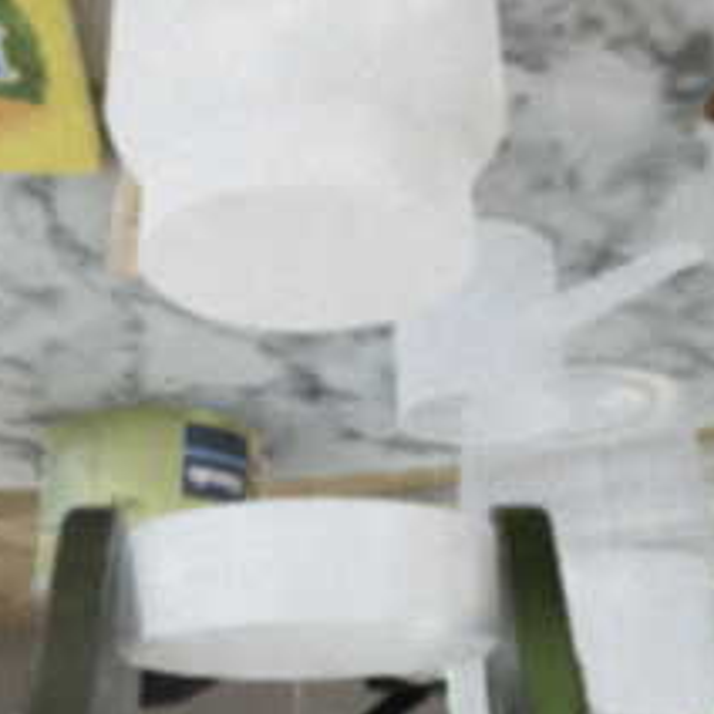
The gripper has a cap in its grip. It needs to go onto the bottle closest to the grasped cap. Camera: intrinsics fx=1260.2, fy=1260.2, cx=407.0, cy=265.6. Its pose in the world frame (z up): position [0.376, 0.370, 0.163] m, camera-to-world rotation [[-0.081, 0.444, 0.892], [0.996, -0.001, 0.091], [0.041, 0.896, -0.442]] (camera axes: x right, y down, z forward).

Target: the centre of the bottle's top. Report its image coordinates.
[309, 266]

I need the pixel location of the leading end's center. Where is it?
[312, 546]

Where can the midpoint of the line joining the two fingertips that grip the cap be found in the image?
[312, 534]

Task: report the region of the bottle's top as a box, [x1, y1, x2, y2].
[137, 182, 476, 332]

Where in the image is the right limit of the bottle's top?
[475, 264]

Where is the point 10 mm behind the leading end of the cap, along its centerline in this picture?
[312, 629]

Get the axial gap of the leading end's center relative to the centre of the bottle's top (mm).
30.5 mm

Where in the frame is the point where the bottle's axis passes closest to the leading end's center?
[310, 510]

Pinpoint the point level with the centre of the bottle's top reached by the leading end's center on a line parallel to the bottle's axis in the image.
[310, 320]

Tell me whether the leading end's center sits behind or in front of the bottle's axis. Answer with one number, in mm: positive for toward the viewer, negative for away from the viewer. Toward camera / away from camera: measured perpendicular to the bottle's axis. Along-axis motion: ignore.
-16.6

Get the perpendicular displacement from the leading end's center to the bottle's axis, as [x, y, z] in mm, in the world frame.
[-16.6, -0.4, 0.0]

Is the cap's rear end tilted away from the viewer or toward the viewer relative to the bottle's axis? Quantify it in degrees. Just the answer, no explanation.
away, 1°

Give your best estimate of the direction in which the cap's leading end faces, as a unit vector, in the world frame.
[-0.02, 0.01, -1.00]

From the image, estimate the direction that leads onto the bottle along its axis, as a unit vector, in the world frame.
[0.00, 0.00, -1.00]

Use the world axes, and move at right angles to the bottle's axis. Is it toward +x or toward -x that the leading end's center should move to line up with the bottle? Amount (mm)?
-x, 16.6 mm

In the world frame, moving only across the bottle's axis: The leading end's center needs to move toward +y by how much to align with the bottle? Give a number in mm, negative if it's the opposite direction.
-0.4

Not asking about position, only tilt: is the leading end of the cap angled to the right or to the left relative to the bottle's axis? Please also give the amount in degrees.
0°
